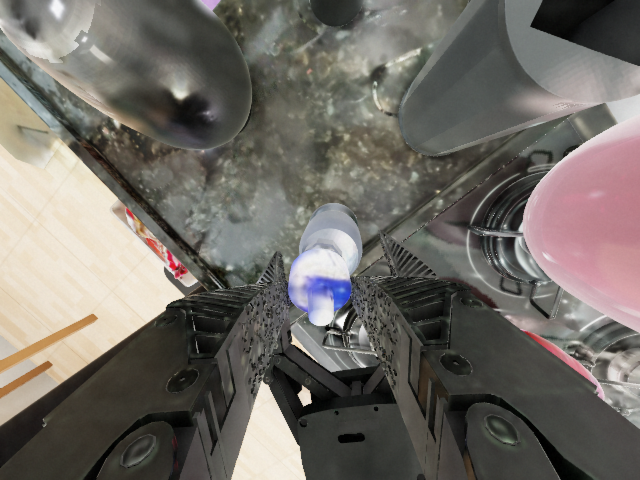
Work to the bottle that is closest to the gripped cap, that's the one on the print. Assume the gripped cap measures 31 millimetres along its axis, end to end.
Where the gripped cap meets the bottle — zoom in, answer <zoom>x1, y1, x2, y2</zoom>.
<zoom>240, 230, 370, 360</zoom>
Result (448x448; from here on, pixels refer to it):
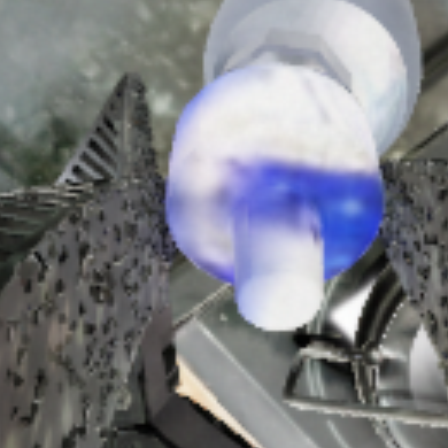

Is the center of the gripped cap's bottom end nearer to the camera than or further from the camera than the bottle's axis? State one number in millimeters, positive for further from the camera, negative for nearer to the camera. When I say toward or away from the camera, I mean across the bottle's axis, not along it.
0

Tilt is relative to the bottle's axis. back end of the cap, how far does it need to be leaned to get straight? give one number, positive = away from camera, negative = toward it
-11°

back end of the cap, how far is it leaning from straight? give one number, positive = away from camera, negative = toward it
+11°

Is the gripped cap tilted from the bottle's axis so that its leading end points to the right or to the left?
Left

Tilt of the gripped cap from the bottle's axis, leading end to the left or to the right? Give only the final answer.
Left
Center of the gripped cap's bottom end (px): x=272, y=149
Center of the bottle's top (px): x=283, y=110
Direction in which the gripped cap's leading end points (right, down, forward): [-0.03, -0.43, 0.90]
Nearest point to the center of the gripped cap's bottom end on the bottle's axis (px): x=275, y=147
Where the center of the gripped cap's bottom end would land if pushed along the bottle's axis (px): x=281, y=112
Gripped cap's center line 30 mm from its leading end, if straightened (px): x=251, y=245
